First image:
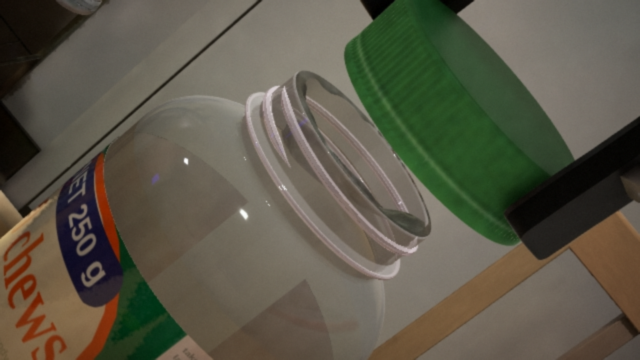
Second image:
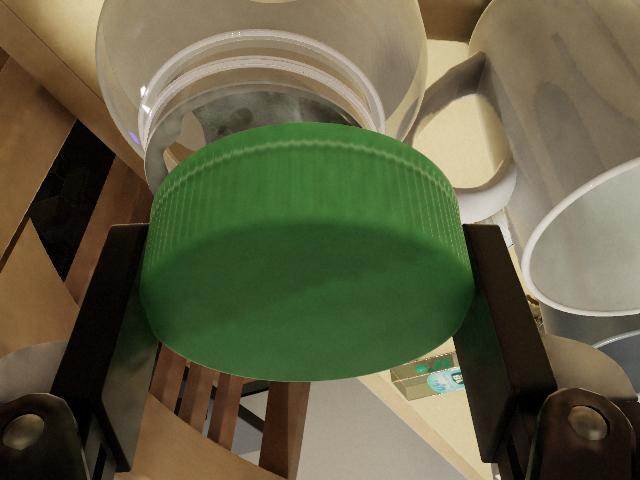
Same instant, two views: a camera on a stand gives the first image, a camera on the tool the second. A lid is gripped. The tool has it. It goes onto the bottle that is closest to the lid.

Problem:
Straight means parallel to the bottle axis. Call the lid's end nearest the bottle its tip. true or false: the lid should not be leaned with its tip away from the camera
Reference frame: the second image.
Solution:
false
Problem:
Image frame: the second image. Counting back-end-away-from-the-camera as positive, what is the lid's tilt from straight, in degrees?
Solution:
3.7 degrees
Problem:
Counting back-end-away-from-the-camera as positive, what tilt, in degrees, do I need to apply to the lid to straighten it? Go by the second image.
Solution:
-3.7 degrees
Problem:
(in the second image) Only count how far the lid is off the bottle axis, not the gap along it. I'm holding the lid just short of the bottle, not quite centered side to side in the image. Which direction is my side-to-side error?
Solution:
Rightward.
